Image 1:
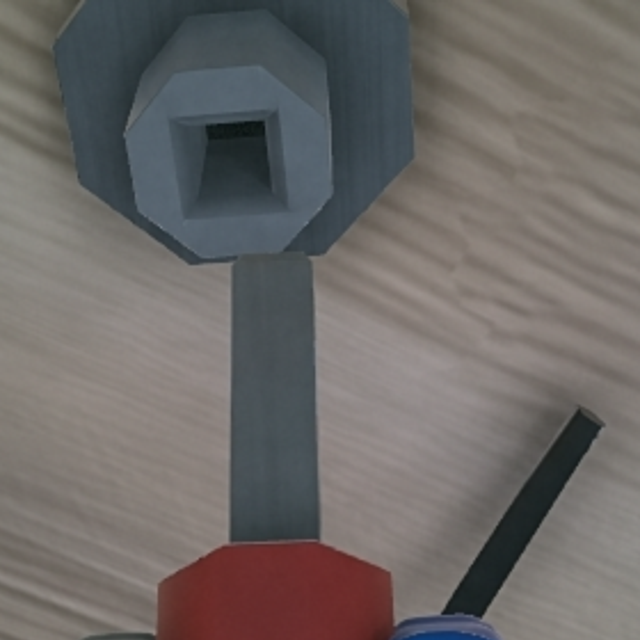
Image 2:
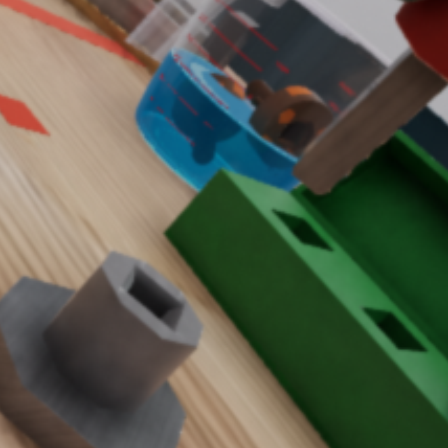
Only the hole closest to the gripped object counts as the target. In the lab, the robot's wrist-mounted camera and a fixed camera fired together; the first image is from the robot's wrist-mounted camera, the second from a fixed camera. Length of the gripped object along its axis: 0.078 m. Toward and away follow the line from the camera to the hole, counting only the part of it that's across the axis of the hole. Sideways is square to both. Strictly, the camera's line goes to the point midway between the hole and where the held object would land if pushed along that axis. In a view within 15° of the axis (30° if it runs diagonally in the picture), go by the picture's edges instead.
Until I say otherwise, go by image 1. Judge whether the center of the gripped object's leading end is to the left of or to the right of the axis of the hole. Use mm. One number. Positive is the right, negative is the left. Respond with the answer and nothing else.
5.8
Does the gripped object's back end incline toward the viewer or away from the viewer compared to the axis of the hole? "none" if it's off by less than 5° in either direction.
Away
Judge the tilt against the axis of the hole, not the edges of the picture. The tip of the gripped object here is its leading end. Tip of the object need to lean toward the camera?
No
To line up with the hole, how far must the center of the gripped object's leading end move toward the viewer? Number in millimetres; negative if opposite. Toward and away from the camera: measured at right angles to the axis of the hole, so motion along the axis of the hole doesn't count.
-5.7
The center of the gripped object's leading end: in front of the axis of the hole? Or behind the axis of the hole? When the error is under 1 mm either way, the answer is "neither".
In front
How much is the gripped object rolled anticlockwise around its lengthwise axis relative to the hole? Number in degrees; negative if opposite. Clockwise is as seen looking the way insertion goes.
-2
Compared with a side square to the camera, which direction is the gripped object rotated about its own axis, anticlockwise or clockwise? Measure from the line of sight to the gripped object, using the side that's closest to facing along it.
Anticlockwise
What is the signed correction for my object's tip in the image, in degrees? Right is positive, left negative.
4°
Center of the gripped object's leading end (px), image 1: [273, 270]
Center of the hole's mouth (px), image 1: [229, 166]
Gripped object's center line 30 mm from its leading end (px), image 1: [277, 546]
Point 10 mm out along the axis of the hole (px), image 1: [225, 201]
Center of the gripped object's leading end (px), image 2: [308, 177]
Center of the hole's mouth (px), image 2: [153, 296]
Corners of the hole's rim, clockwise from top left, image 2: [136, 266], [181, 305], [172, 329], [123, 287]
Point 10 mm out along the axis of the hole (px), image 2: [185, 261]
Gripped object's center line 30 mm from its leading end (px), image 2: [426, 67]
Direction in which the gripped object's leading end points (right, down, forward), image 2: [-0.40, 0.59, 0.70]
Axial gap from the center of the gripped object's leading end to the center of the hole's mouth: 36.5 mm
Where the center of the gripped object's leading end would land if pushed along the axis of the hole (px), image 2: [183, 310]
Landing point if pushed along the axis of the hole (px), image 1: [282, 126]
